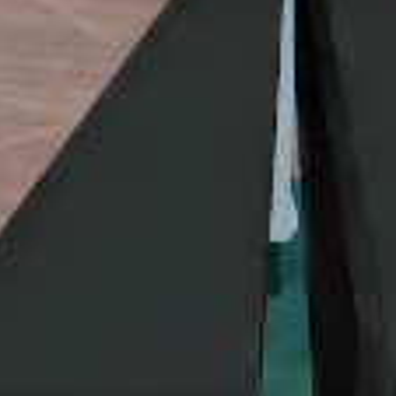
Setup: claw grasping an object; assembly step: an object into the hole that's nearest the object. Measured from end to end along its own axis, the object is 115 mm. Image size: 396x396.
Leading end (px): (275, 234)
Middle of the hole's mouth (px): (254, 262)
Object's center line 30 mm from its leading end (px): (282, 34)
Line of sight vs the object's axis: 41.4°
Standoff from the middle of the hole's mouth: 0.003 m
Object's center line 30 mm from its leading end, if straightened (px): (280, 49)
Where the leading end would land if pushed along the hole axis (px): (275, 251)

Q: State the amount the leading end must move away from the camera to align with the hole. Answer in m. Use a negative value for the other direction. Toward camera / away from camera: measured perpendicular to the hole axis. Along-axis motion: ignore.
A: -0.002

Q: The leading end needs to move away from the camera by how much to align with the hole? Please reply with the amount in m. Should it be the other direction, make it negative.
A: -0.002

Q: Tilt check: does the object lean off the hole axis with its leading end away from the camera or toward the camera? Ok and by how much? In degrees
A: Toward, 4.2°

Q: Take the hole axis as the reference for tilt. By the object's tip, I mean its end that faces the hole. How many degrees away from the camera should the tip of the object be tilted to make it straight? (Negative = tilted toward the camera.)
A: 4.2°

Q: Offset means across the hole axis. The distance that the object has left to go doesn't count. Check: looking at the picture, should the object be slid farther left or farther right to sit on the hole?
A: Farther left

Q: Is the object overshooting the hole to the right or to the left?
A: right
